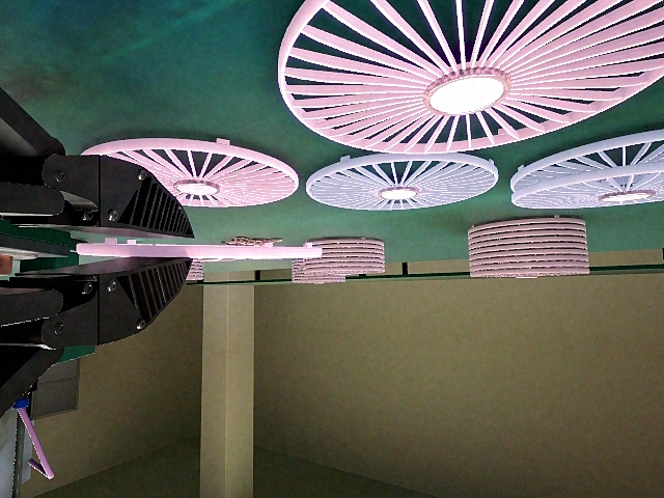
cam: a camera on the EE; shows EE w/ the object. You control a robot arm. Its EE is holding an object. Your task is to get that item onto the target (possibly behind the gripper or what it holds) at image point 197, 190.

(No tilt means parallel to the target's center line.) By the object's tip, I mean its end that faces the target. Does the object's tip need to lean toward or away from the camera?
It needs to lean away from the camera.
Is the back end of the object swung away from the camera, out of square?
Yes
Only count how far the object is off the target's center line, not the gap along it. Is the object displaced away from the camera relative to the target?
No
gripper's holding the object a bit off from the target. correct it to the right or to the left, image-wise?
to the left
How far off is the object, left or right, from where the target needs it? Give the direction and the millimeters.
9.1 mm right
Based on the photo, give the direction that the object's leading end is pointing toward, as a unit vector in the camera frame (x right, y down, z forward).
[0.02, -1.00, -0.01]
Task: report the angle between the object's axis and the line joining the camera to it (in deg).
90
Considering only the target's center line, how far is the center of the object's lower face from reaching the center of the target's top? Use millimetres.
39.0 mm
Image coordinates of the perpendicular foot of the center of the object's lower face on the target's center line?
(195,245)
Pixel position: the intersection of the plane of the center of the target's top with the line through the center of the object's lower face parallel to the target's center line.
(211,180)
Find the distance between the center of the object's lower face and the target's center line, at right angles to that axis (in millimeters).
28.4
